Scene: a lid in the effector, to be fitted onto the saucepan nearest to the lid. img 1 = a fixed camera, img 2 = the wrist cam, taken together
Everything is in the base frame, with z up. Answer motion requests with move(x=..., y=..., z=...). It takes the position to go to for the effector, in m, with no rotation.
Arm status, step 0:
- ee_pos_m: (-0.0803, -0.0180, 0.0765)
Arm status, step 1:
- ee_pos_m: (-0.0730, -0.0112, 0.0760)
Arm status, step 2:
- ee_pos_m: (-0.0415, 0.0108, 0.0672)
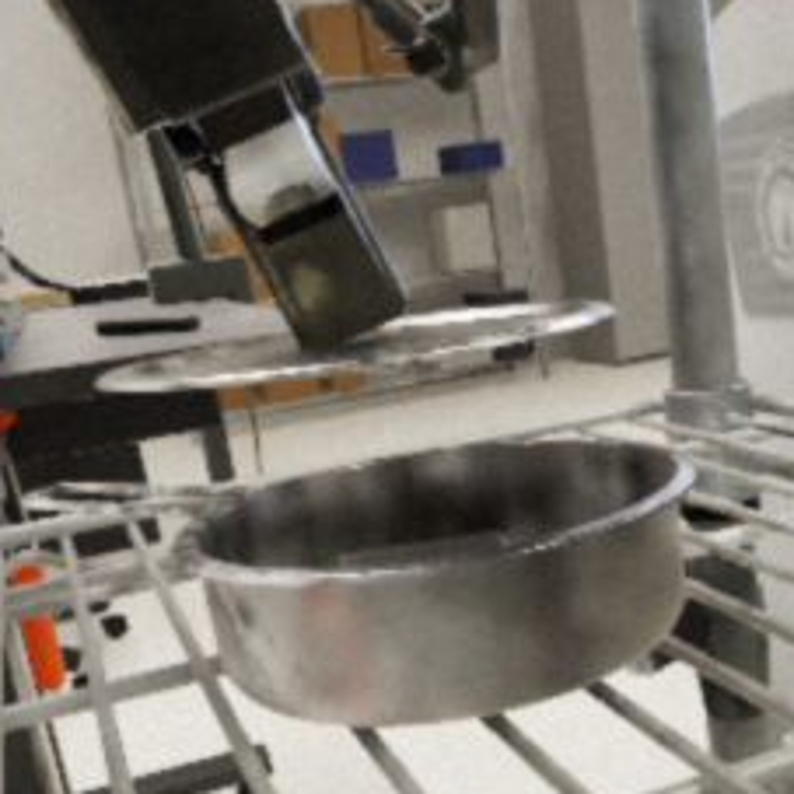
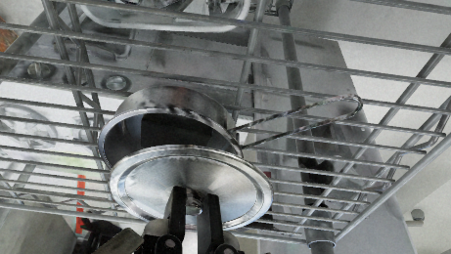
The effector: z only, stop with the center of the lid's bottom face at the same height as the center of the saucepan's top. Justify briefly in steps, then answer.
Now at (-0.0415, 0.0108, 0.0672)
Move by (0.0000, 0.0000, -0.0270)
x: -0.0415 + 0.0000 = -0.0415
y: 0.0108 + 0.0000 = 0.0108
z: 0.0672 - 0.0270 = 0.0402
Final answer: move(x=-0.0415, y=0.0108, z=0.0402)
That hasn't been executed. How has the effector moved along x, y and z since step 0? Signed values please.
(0.0388, 0.0288, -0.0093)
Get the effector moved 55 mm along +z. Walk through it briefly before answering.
Now at (-0.0415, 0.0108, 0.0672)
Move by (0.0000, 0.0000, 0.0550)
x: -0.0415 + 0.0000 = -0.0415
y: 0.0108 + 0.0000 = 0.0108
z: 0.0672 + 0.0550 = 0.1222
Final answer: move(x=-0.0415, y=0.0108, z=0.1222)
